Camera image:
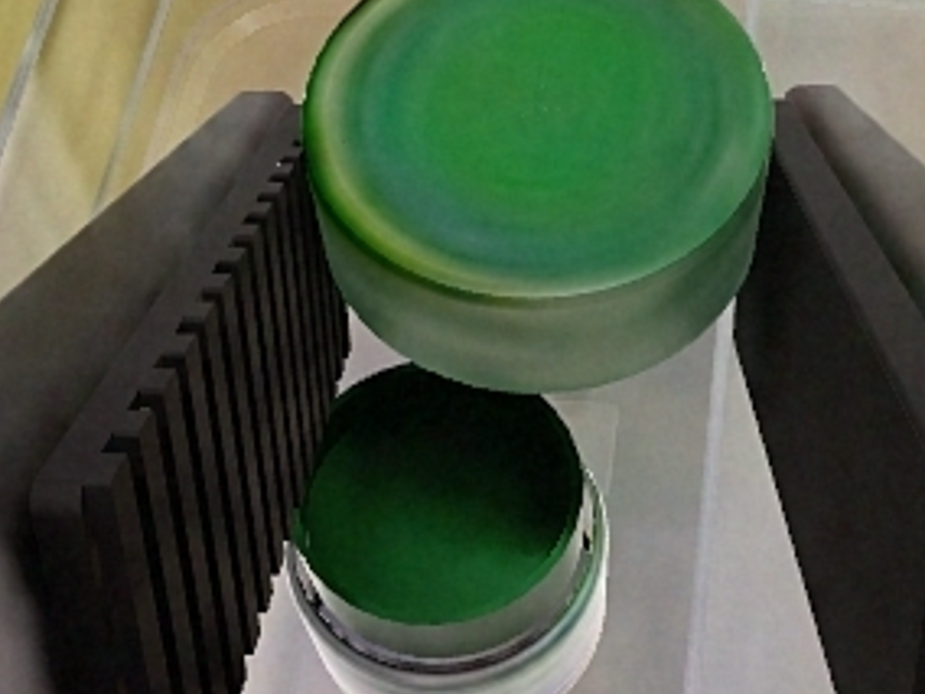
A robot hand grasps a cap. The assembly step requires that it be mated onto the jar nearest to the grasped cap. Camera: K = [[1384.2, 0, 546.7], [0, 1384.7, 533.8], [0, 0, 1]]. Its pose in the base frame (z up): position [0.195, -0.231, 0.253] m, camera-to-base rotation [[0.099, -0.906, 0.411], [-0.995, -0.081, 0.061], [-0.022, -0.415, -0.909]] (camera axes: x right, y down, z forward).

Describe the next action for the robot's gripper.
Shift the cap 11.7 mm left and 7.8 mm to the near side. Then slide it straight on.
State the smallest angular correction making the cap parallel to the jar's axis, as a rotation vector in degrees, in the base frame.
[0, -1, 0]
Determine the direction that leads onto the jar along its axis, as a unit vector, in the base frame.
[0.00, 0.00, -1.00]
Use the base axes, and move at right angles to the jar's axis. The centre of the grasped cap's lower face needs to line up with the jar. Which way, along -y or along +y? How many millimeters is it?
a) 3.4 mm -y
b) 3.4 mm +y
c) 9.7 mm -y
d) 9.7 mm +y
d
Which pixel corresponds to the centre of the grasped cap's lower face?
(540, 209)
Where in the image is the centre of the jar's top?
(434, 486)
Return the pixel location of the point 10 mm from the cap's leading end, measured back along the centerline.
(537, 118)
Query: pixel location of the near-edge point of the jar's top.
(448, 625)
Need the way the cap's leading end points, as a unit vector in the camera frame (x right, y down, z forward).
[0.02, 0.43, 0.90]
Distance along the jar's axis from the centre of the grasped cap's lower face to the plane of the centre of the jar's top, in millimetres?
29.4 mm
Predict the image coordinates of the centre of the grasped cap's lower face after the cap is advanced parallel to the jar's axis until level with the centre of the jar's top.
(548, 400)
